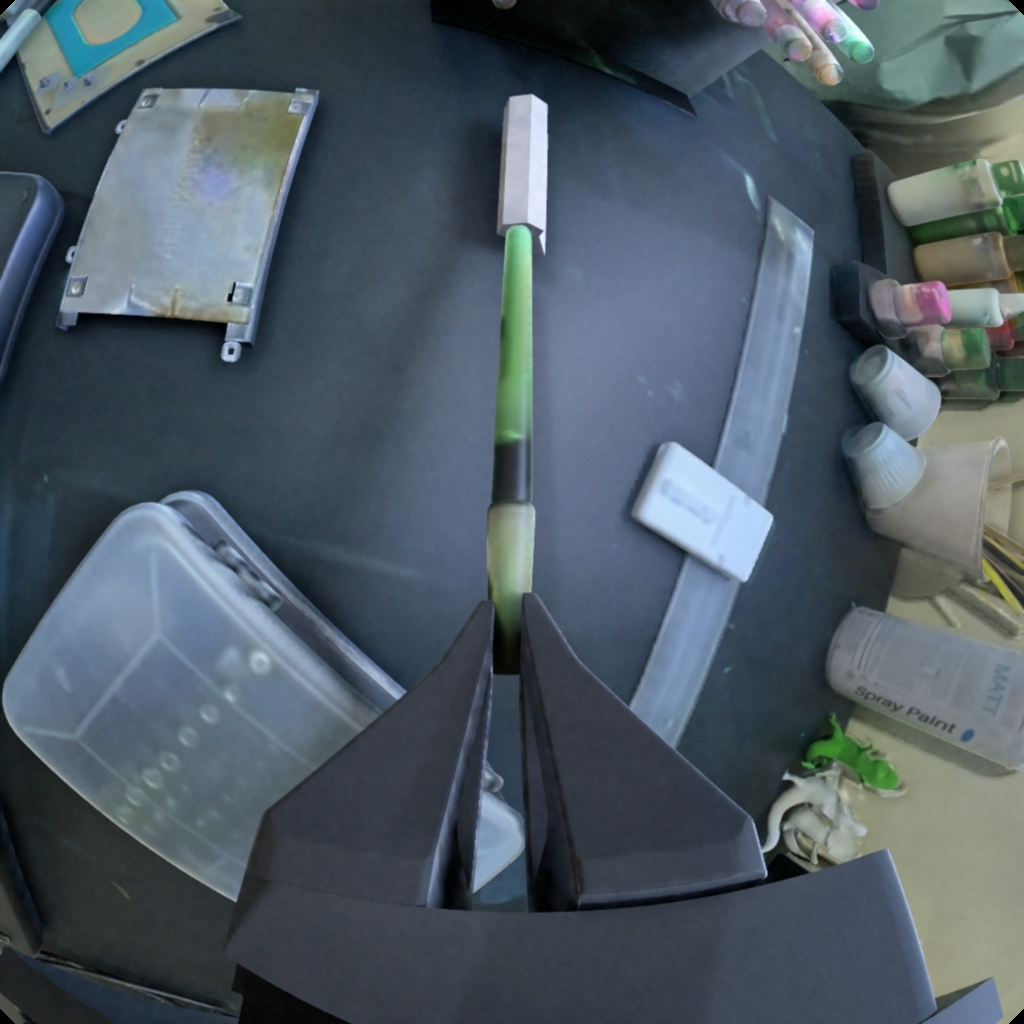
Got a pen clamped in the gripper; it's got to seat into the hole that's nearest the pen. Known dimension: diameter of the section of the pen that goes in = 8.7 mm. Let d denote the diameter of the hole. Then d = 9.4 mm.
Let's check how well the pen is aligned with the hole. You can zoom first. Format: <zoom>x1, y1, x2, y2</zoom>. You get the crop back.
<zoom>440, 180, 600, 340</zoom>
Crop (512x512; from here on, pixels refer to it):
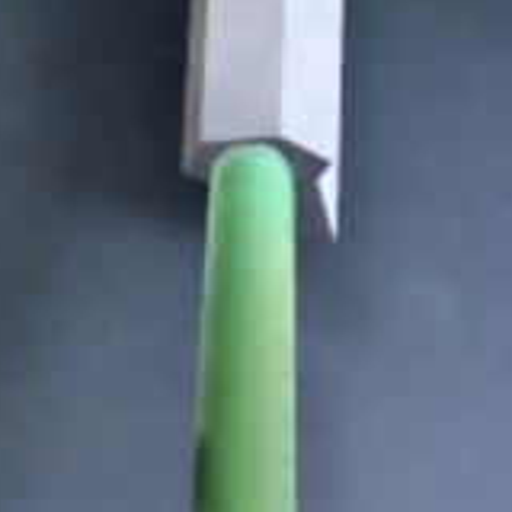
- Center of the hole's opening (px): (257,167)
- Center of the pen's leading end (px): (252,162)
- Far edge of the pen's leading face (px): (251,187)
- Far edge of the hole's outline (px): (256,185)
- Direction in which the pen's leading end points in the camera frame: [0.03, -0.97, 0.23]
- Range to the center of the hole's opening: 17.5 cm
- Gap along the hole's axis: 3.5 mm
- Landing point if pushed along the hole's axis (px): (253,132)
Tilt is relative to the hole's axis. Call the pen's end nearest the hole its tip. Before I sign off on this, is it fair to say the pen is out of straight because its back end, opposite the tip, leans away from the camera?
No
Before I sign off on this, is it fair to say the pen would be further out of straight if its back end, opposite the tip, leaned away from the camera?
No
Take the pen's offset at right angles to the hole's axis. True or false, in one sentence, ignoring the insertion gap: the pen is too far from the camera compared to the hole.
False, it is not too far from the camera.
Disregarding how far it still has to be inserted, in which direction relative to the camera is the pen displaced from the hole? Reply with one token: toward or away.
toward
